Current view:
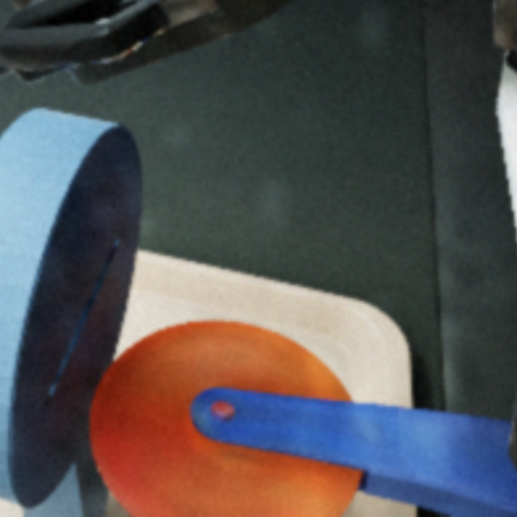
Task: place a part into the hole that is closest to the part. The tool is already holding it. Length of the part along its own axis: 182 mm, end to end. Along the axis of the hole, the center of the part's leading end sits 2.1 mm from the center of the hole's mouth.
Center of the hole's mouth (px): (86, 313)
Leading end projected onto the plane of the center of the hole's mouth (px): (88, 387)
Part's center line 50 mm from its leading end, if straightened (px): (314, 459)
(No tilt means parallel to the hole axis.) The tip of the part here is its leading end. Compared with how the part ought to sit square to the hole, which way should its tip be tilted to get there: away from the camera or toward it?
Toward it
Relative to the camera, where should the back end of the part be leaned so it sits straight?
Away from the camera
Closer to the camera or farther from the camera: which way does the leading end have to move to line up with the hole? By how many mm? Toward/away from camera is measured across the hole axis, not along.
Unclear from this view: probably between 29.0 mm closer and 18.0 mm closer. A closer look or another angle would help.
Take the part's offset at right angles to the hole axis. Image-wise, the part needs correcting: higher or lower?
Higher
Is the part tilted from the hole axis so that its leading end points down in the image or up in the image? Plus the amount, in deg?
Down, 1°
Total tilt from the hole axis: 2°
